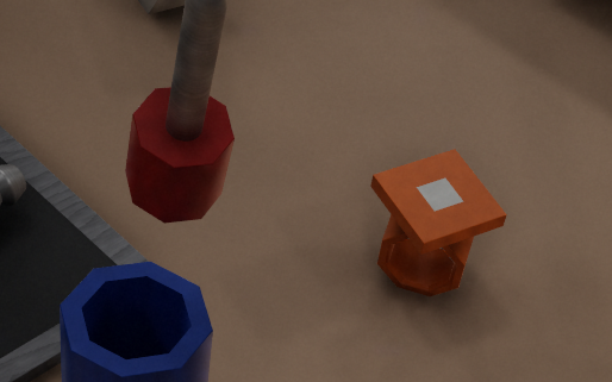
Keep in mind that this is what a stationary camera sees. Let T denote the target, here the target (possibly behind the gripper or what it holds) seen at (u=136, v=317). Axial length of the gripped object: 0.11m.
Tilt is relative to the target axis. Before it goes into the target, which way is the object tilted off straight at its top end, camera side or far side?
Camera side
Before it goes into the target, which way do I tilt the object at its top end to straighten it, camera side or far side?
Far side
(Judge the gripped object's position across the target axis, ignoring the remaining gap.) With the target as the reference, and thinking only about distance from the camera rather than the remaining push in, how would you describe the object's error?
Further from the camera than the target
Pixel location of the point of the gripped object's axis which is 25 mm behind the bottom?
(186, 113)
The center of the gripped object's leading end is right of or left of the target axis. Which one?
Right
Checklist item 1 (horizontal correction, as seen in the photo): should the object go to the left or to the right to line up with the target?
Left
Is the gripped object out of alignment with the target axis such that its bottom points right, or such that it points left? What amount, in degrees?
3° left
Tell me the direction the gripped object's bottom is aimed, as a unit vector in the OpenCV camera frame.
[-0.26, 0.41, 0.87]
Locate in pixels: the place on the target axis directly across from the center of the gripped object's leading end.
(140, 220)
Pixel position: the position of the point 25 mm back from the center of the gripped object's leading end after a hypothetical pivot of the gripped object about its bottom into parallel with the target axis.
(178, 91)
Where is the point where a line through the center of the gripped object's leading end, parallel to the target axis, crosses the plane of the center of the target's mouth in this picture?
(167, 280)
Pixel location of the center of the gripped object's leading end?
(173, 183)
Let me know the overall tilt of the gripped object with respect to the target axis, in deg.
13
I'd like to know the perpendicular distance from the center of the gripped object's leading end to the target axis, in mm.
12.2
